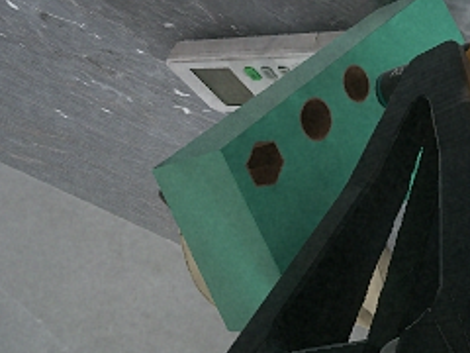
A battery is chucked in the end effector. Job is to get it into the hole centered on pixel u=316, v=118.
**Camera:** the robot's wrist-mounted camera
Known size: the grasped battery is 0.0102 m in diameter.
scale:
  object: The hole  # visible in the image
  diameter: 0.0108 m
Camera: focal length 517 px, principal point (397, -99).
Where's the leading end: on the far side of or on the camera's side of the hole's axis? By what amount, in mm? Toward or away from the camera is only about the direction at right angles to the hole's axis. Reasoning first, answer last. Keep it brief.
Leading end at (387, 91), hole at (316, 118)
Gap along the axis ≈ 22.8 mm
Pushed straight in, it lands at (332, 107)
Its miss has a component of 18.3 px away from the camera
Scale that way ≈ 2.66 px/mm
Offset = 18.3 / 2.66 = 6.9 mm
Final answer: far side, 6.9 mm

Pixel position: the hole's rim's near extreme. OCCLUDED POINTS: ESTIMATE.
(301, 123)

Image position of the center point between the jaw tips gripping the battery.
(452, 72)

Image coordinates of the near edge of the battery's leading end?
(373, 95)

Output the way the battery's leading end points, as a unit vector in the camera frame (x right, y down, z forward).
[-0.67, 0.43, 0.61]

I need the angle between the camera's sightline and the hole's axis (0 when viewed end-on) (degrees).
40°

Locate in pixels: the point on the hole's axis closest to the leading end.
(372, 102)
